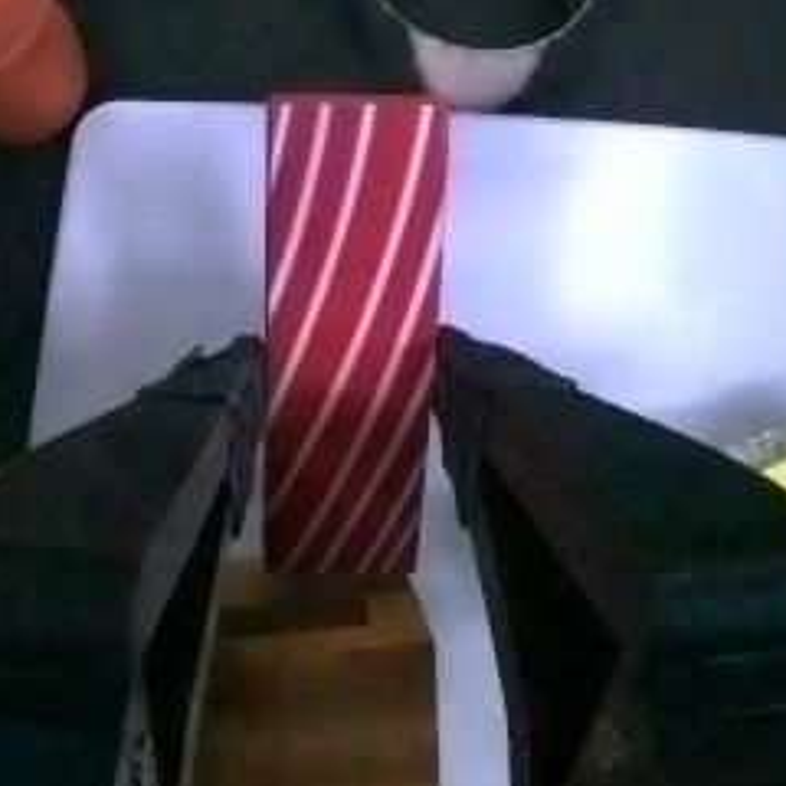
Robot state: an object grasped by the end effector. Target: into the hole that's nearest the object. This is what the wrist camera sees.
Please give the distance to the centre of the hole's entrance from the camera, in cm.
15.9 cm
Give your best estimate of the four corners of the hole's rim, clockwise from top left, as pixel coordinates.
(204,609), (361,593), (369,624), (201,640)
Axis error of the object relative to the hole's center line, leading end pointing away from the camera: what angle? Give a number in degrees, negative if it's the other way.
13
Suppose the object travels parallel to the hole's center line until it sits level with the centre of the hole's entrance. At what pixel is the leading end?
(340,592)
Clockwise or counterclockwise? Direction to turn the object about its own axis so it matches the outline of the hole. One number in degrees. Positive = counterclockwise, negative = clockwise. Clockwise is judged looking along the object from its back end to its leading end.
-2
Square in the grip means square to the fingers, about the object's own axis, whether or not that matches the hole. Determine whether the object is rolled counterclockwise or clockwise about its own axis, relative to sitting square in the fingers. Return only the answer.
counterclockwise
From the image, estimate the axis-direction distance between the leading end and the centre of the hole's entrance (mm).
6 mm
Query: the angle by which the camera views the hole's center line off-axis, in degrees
64°
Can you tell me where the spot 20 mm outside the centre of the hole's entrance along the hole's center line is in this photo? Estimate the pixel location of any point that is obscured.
(272,502)
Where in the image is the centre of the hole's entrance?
(284,617)
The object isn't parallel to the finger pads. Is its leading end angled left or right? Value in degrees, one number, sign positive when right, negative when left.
0
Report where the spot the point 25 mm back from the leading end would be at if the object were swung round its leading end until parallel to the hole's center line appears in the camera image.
(325,416)
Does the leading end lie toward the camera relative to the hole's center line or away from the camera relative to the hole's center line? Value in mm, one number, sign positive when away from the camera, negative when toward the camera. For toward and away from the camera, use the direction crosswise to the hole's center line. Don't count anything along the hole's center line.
8
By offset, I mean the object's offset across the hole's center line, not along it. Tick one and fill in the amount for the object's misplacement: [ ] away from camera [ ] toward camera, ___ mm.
Away from camera, 8 mm
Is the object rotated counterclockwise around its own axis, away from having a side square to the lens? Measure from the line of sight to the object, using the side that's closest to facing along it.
yes
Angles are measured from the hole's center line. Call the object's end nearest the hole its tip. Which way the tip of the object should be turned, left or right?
It should be turned to the right.
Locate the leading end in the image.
(337,559)
